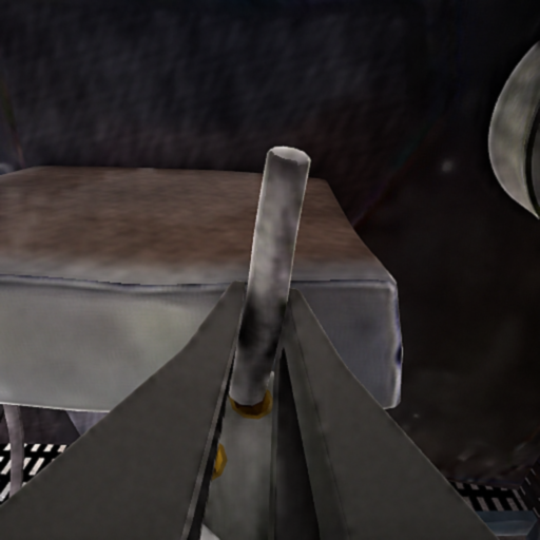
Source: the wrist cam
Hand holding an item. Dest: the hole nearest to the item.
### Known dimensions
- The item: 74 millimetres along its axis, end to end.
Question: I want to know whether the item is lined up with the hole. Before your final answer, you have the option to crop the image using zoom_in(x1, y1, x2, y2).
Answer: zoom_in(130, 280, 350, 500)
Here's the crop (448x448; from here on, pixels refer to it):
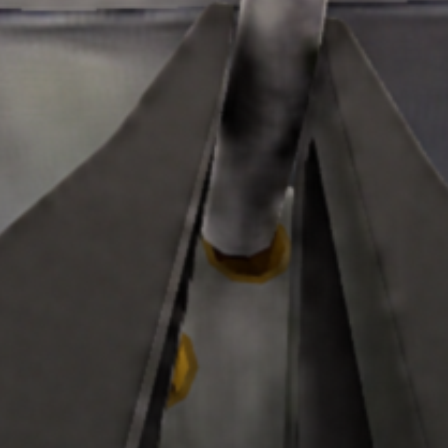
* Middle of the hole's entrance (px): (247, 244)
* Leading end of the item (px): (237, 225)
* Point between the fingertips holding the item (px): (270, 43)
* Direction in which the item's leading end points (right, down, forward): [-0.16, 0.79, 0.60]
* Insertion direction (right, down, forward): [-0.17, 0.78, 0.60]
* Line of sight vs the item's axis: 35 degrees
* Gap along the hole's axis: 15.4 mm
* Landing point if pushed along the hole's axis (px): (224, 282)
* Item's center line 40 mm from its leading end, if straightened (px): (281, 24)
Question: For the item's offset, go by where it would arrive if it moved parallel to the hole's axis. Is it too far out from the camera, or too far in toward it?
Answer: Too far in toward the camera, 7.8 mm.
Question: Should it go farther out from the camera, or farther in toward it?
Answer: Farther out from the camera, 7.8 mm.
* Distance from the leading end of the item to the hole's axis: 8.1 mm
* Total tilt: 1 degree
